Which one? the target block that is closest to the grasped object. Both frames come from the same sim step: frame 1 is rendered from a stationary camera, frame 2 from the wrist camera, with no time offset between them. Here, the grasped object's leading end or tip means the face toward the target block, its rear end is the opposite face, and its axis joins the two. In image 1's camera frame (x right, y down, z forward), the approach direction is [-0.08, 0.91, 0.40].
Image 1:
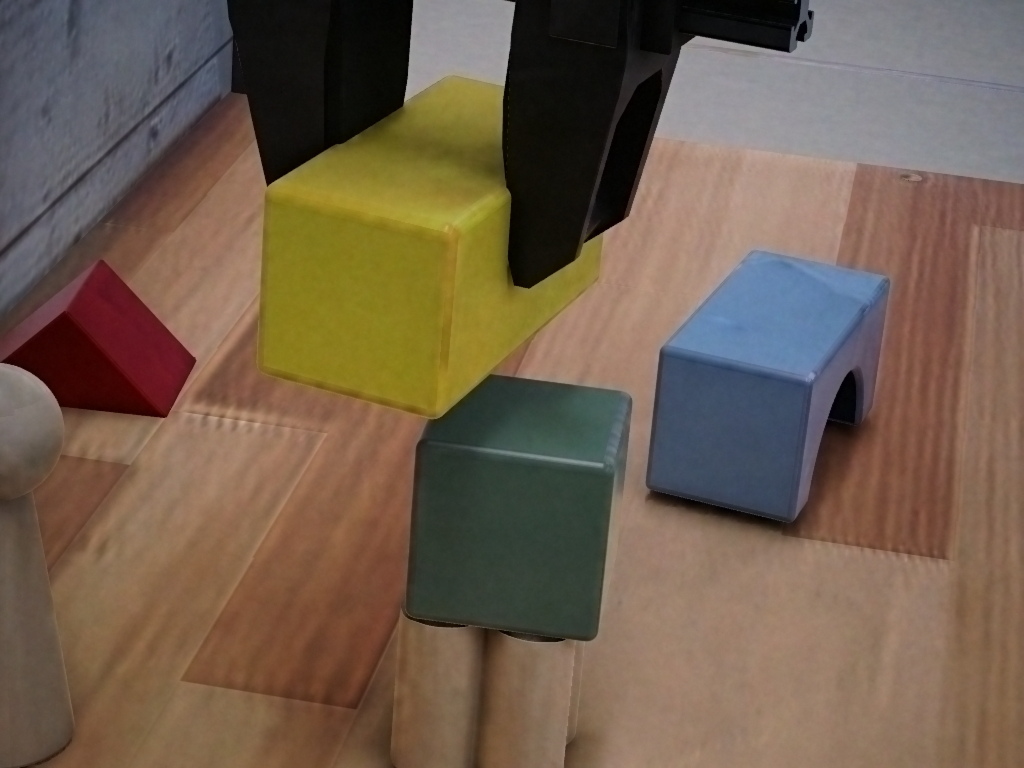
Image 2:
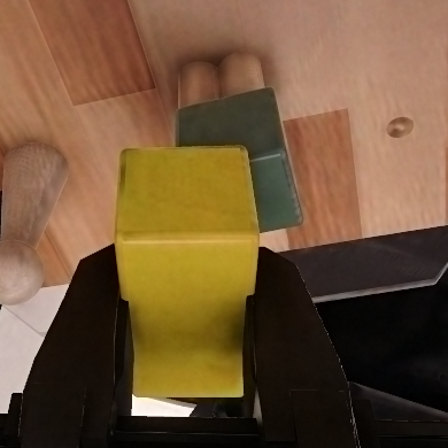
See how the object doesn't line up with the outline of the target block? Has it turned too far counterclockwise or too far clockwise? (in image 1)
clockwise
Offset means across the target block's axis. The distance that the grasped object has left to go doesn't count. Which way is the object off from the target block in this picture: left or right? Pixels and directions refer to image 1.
left
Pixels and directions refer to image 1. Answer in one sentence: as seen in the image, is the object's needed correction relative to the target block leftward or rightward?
Its needed correction is rightward.
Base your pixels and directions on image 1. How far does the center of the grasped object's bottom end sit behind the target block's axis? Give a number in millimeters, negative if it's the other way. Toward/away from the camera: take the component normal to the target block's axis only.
4.8
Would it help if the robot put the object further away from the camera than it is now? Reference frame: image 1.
No
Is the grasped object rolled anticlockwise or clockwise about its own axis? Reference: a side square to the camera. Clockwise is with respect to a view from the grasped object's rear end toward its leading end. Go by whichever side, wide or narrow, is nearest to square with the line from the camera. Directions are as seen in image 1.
clockwise
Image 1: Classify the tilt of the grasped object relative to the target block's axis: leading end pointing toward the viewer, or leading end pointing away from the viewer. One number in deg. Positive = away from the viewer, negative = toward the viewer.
1
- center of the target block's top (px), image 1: [527, 414]
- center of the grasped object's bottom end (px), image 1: [435, 327]
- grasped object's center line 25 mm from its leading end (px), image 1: [448, 167]
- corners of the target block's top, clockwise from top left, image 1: [446, 364], [635, 389], [614, 467], [412, 440]
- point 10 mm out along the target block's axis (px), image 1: [533, 351]
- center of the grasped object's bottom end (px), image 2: [184, 234]
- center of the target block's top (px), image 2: [241, 201]
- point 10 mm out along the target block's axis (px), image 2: [244, 229]
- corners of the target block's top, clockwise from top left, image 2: [173, 174], [287, 149], [305, 227], [201, 247]
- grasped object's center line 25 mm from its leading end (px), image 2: [187, 315]
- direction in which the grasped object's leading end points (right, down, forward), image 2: [0.03, -0.66, 0.75]
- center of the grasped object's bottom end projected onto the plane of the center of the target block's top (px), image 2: [183, 205]
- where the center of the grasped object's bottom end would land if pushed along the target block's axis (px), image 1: [431, 393]
